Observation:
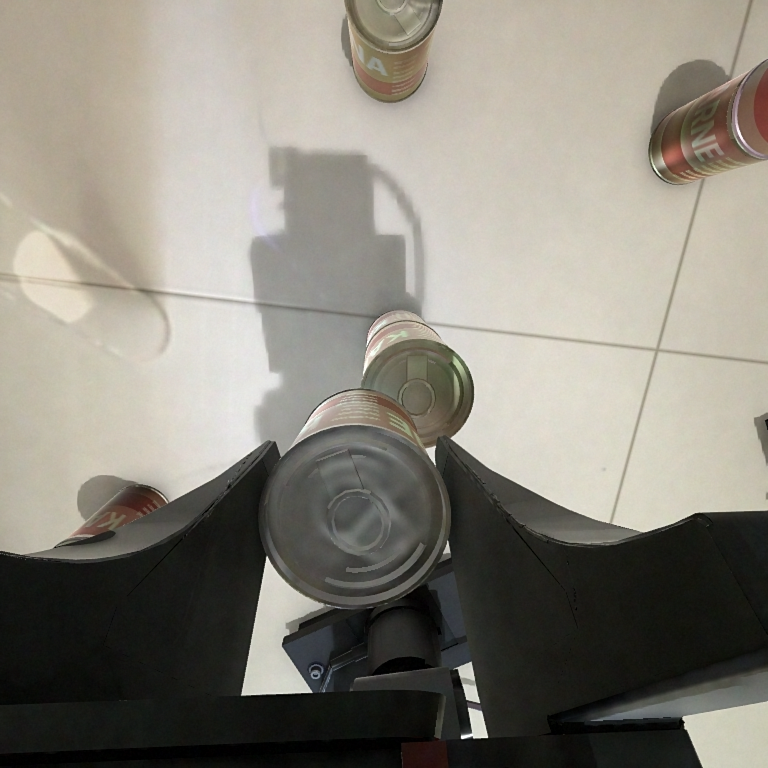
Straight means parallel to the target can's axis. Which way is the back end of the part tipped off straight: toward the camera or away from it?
The back end is tipped toward the camera.
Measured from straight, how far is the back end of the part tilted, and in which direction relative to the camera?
7.4°, toward the camera
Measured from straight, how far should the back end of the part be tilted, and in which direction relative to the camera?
7.4°, away from the camera
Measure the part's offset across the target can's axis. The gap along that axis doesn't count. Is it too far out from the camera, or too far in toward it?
Too far out from the camera, 18.3 mm.
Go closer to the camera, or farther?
Closer.
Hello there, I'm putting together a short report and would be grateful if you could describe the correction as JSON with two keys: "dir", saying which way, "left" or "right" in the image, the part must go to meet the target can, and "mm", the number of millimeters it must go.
{"dir": "right", "mm": 28.2}
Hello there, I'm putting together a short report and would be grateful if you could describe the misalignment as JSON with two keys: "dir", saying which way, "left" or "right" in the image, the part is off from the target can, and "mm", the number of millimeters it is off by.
{"dir": "left", "mm": 28.2}
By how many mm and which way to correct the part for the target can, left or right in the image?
28.2 mm right
